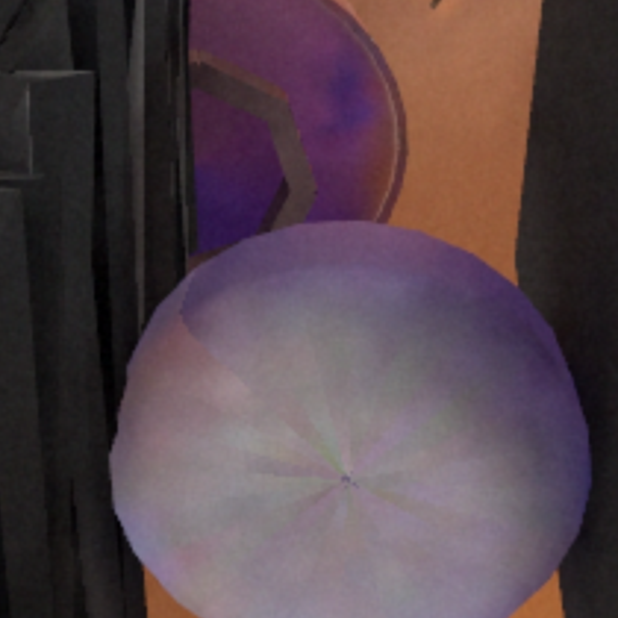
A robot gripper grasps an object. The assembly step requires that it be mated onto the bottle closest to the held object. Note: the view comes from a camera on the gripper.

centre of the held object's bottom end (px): [350, 403]
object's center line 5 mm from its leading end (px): [350, 452]
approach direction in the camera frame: [-0.11, -0.26, 0.96]
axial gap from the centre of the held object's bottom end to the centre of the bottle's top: 23 mm
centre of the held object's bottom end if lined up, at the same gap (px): [195, 345]
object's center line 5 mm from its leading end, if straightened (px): [364, 456]
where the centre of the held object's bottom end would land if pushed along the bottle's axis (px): [306, 231]

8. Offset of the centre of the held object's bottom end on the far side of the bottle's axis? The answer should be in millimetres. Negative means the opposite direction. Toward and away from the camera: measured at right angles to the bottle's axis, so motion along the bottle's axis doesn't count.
3

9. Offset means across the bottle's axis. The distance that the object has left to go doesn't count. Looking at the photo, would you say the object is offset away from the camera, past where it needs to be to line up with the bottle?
Yes

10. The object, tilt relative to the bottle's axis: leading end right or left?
right

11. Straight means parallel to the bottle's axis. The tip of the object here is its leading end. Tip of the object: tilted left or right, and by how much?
Right by 6°
